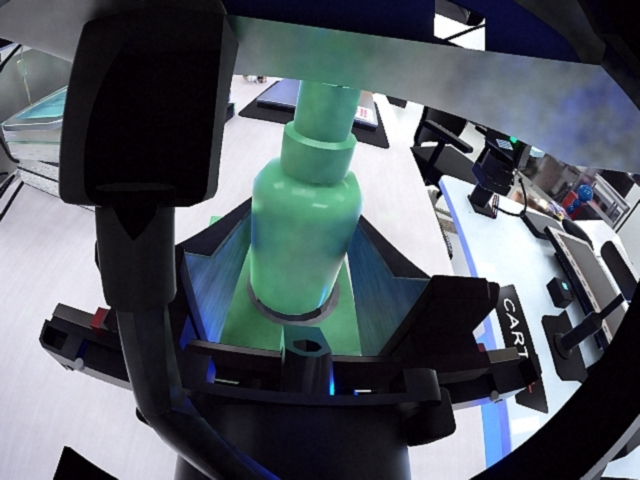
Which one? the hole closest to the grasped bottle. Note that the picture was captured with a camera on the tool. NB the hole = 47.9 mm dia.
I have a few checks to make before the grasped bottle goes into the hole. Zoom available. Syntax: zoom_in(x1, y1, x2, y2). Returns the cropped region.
zoom_in(120, 30, 480, 390)
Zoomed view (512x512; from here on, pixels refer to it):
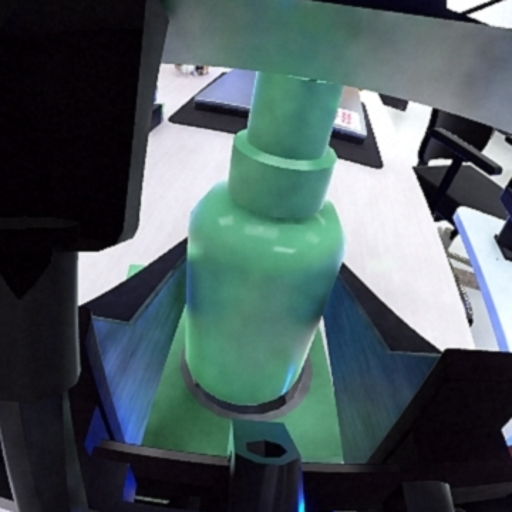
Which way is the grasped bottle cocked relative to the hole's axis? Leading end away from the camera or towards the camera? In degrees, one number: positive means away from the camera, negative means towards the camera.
0
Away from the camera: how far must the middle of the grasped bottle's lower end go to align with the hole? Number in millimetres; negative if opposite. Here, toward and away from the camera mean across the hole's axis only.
-1
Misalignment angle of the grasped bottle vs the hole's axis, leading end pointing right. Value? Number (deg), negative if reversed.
0
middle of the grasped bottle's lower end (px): (243, 357)
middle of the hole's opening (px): (247, 363)
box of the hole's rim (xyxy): [189, 319, 304, 414]
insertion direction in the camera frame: [-0.19, 0.70, 0.69]
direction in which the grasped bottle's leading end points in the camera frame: [-0.19, 0.70, 0.69]
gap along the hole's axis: 3 mm
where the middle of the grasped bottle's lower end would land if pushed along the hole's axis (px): (242, 361)
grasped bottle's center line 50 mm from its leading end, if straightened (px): (261, 264)
